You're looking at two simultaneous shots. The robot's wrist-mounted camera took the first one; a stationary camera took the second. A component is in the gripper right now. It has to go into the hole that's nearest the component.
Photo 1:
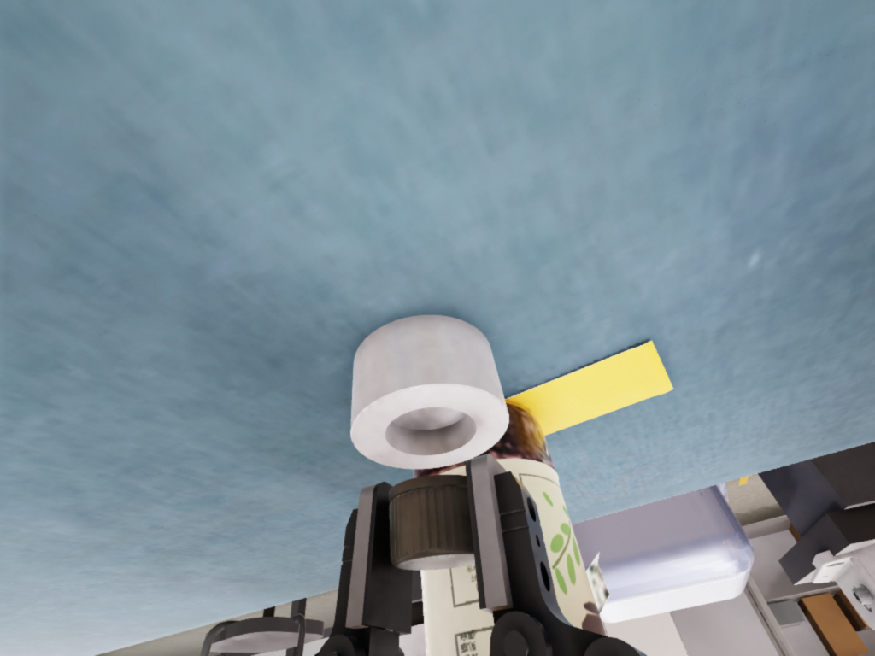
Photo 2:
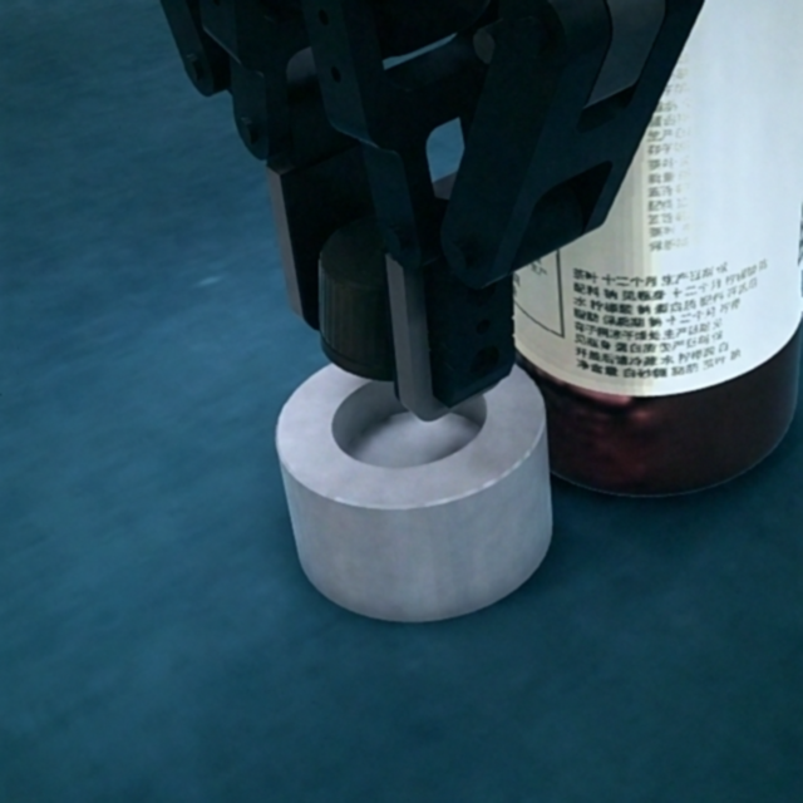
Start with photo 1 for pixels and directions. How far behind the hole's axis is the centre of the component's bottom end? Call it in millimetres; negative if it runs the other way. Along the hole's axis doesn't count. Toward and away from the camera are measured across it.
0
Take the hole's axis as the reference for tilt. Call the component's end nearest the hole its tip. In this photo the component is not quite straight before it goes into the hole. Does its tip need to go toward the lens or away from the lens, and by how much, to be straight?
Away from the lens, 7°
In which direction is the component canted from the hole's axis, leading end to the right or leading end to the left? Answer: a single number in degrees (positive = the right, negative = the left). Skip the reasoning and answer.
2
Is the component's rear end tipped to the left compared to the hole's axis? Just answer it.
yes
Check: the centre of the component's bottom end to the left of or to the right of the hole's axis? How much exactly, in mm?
0 mm
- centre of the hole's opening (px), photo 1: (431,433)
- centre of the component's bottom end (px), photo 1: (437,490)
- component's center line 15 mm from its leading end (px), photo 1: (441,543)
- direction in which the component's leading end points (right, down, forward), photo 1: [-0.08, -0.79, 0.61]
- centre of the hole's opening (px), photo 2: (409,416)
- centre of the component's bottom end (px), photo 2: (396,335)
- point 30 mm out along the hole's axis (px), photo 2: (393,293)
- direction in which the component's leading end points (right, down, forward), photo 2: [-0.02, 0.79, 0.61]
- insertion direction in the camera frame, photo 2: [0.11, 0.79, 0.60]
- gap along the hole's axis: 20 mm
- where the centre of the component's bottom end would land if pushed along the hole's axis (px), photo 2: (407,417)
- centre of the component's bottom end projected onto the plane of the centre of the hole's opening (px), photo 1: (430,432)
